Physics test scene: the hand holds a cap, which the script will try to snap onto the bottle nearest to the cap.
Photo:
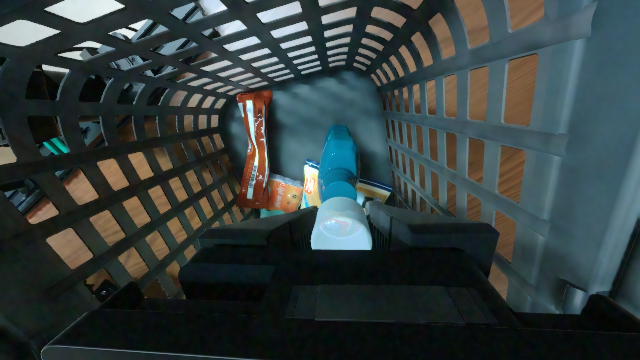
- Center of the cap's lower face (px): (340, 218)
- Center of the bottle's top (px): (339, 197)
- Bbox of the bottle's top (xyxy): [322, 181, 357, 212]
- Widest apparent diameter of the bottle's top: 34 px
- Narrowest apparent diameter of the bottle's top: 31 px
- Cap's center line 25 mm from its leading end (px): (341, 243)
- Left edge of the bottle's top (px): (322, 198)
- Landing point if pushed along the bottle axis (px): (339, 203)
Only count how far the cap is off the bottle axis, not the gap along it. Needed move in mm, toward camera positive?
5.1 mm
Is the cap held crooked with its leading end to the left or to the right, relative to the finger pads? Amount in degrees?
Left, 1°
